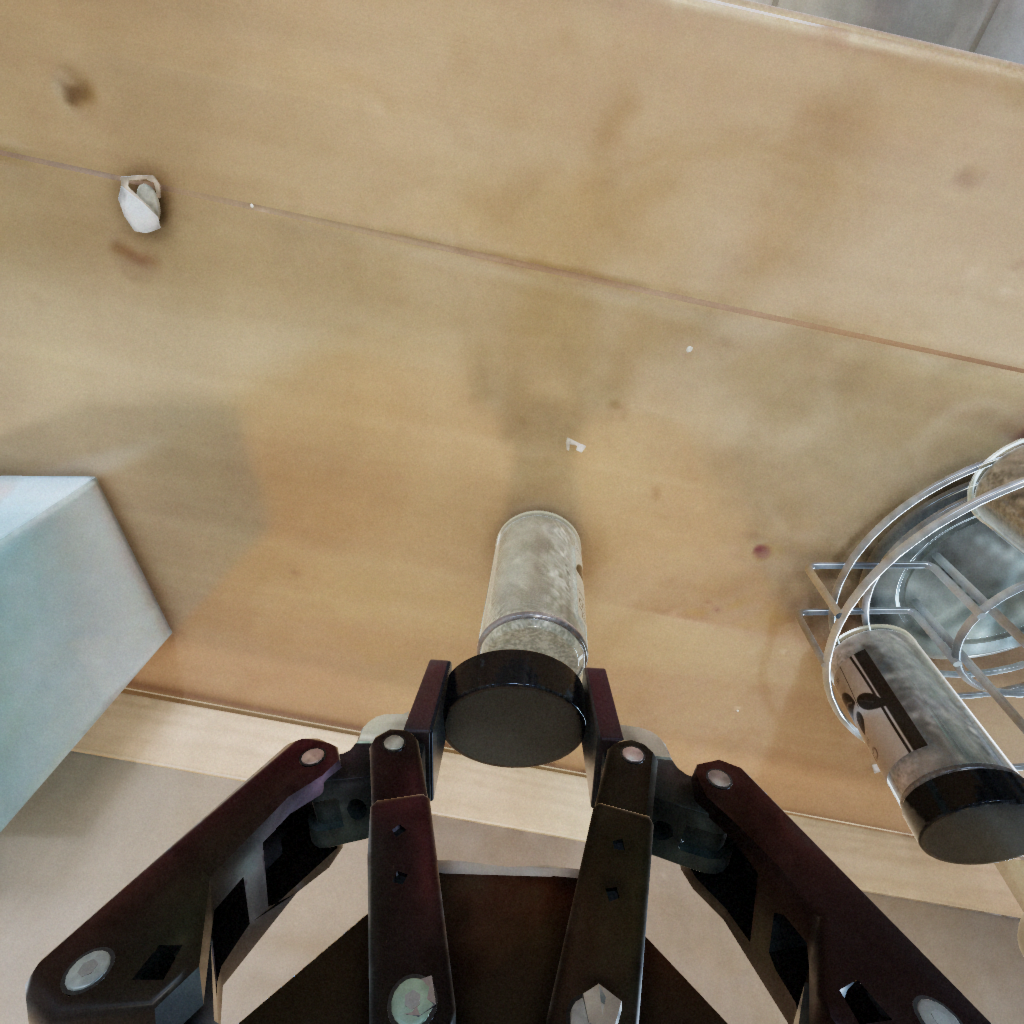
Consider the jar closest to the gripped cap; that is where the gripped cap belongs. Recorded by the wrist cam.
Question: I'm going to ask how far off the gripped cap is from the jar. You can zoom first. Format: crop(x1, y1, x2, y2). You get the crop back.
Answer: crop(370, 510, 660, 800)
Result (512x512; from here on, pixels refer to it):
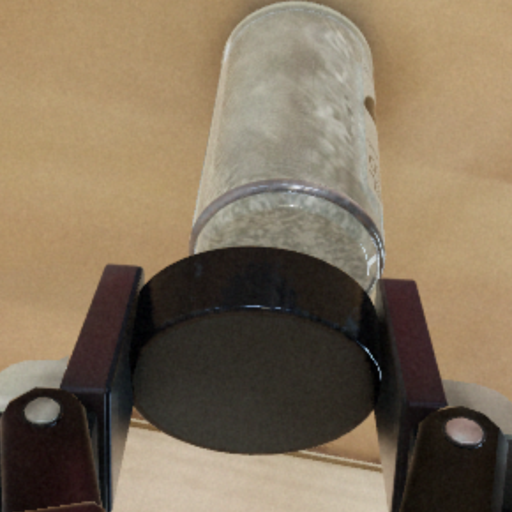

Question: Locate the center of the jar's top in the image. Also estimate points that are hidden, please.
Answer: [283, 299]

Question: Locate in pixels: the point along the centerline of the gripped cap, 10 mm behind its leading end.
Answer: [252, 376]

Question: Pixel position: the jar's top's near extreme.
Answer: [289, 229]

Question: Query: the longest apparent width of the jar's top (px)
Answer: 193

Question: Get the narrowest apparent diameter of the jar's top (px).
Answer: 133

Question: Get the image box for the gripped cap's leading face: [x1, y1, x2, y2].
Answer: [130, 245, 377, 394]

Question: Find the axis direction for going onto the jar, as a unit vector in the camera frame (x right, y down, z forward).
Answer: [0.08, -0.51, 0.85]

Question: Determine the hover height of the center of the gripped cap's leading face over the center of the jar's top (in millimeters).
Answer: 20

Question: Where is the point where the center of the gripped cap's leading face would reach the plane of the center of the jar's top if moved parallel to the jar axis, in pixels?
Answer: [261, 243]

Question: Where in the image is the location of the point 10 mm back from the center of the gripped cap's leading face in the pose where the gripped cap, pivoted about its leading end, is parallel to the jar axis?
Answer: [249, 373]

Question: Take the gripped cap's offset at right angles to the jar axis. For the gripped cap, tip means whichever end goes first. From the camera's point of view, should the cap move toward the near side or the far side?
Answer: Toward the far side.

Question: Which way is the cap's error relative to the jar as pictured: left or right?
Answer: Left

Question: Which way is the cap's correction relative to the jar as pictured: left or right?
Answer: Right

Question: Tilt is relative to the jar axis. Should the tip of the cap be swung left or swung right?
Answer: It should be swung right.

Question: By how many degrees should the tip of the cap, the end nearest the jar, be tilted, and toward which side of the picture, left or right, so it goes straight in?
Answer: 3° to the right

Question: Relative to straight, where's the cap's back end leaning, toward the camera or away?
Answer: It's leaning away from the camera.

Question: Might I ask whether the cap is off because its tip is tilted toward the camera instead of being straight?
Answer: Yes
